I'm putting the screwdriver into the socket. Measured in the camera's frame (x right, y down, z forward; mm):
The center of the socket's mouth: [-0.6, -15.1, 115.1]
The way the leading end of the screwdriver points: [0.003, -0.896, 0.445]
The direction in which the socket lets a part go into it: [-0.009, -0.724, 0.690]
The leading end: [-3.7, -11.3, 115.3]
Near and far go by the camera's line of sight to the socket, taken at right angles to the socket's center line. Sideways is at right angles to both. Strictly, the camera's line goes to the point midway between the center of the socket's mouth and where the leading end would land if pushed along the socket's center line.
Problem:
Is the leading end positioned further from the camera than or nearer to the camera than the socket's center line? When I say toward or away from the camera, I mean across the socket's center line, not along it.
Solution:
Further
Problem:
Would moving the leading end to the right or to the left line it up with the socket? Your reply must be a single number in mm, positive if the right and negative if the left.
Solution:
3
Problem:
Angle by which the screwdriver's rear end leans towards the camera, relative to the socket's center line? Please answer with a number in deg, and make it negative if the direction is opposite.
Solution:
-17
